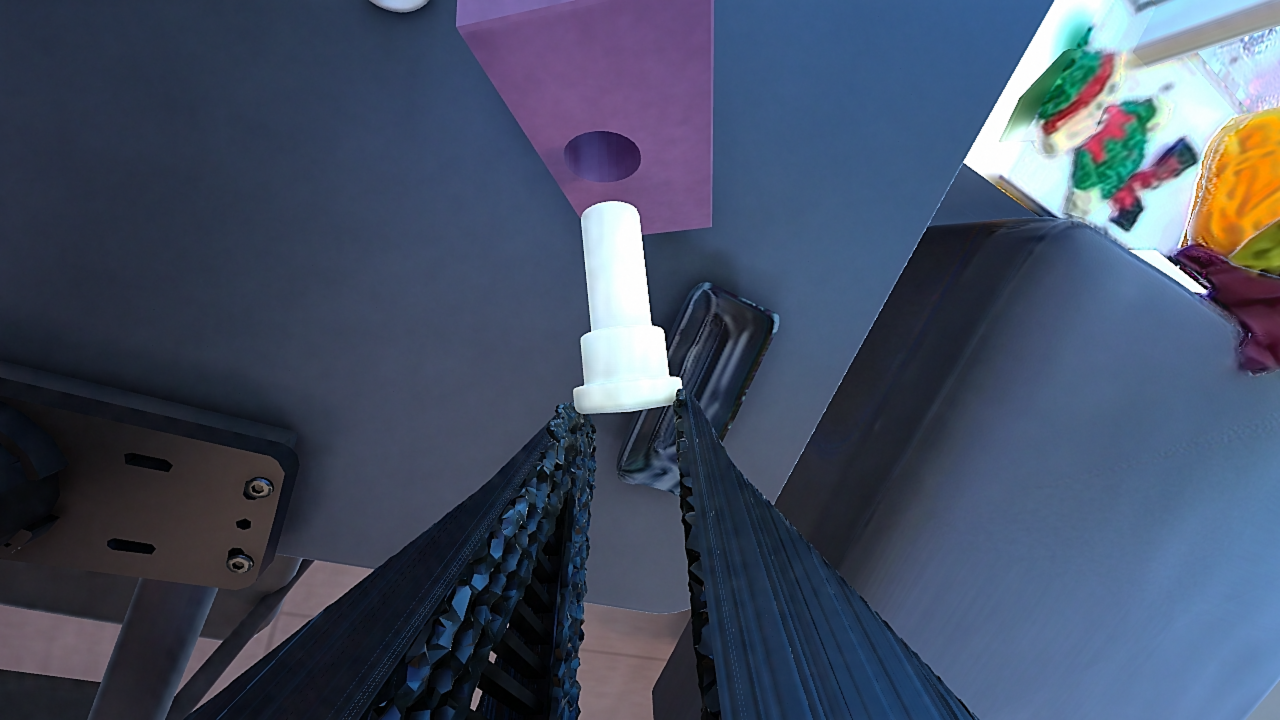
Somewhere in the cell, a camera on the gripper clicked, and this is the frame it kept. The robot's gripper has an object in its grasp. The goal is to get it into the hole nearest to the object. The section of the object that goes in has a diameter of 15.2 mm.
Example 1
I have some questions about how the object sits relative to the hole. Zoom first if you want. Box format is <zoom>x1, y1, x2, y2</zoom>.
<zoom>420, 50, 860, 490</zoom>
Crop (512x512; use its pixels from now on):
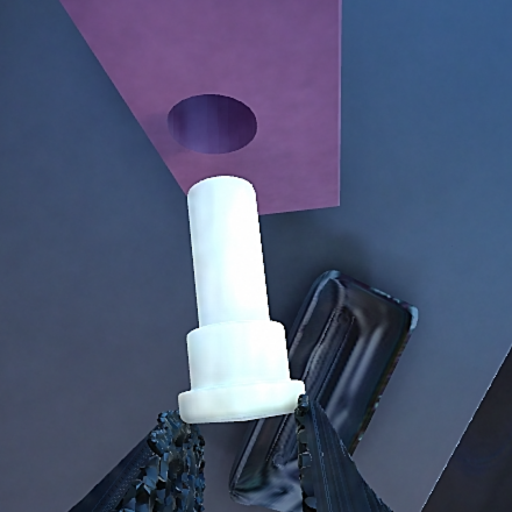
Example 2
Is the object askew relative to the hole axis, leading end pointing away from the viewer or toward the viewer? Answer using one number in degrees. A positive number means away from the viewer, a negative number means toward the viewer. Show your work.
If it were straight, the object would be seen about 61° from end-on
It's seen about 62° from end-on
Its tail end leans 62 - 61 = 1° away from the viewer, so its leading end points toward the viewer
=> -1
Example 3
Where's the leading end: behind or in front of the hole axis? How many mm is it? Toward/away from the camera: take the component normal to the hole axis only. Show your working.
Leading end at [221, 191], hole at [212, 127]
Gap along the axis ≈ 17.5 mm
Pushed straight in, it lands at [219, 121]
Its miss has a component of 6.2 px toward the viewer
Scale that way ≈ 2.89 px/mm
Offset = 6.2 / 2.89 = 2.1 mm
=> In front, 2.1 mm
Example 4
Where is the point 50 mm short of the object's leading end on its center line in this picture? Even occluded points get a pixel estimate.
[243, 414]
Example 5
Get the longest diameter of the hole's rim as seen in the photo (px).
90 px
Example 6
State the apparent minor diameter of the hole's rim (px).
60 px
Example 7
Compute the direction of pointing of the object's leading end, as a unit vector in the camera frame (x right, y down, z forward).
[-0.11, -0.99, 0.12]
